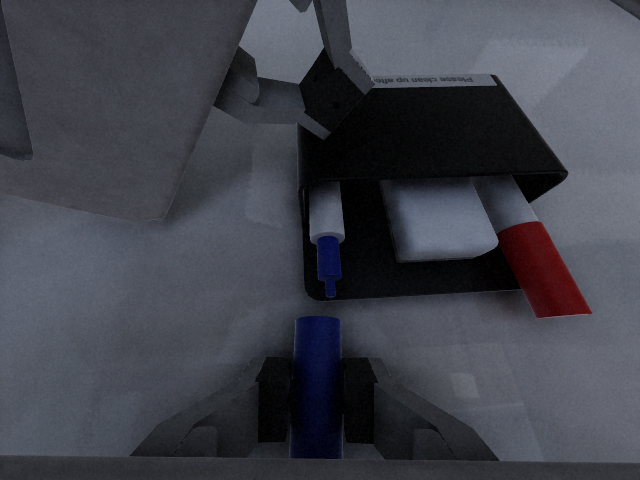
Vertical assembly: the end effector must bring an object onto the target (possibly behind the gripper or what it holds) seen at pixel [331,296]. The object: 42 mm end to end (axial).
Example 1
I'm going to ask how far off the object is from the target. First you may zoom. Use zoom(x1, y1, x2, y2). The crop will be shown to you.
zoom(230, 270, 400, 440)
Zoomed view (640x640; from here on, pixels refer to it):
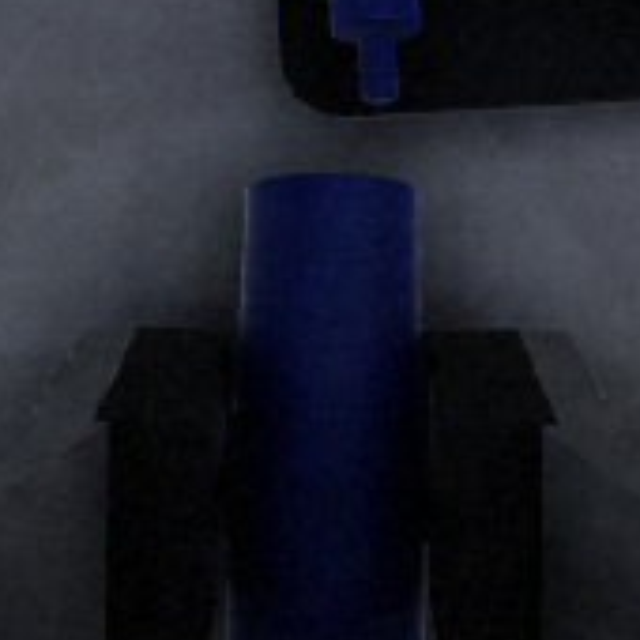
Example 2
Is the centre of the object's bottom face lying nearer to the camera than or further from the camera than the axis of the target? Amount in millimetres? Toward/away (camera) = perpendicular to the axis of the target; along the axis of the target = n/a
Unclear from this view: probably between 6 mm nearer and 5 mm further. I'd look again from closer, or from another side.
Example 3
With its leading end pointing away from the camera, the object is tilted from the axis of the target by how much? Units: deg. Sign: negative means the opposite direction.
7.0
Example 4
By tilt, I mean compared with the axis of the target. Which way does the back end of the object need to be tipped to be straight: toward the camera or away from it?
The back end needs to be tipped away from the camera.
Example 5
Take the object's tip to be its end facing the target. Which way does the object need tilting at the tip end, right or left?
Left
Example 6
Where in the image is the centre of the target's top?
(380, 101)
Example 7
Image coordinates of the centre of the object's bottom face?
(331, 192)
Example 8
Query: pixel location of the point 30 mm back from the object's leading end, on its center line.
(326, 539)
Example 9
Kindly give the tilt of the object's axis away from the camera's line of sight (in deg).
79.0°
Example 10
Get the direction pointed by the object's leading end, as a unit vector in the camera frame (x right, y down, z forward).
[0.01, -0.85, 0.53]
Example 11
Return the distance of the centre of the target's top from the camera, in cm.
9.7 cm
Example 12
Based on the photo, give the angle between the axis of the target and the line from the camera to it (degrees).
80.1°
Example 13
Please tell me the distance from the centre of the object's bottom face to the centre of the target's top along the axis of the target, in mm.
10 mm
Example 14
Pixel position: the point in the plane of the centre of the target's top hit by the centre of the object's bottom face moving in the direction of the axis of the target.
(327, 102)
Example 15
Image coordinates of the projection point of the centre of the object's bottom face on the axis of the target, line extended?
(387, 189)
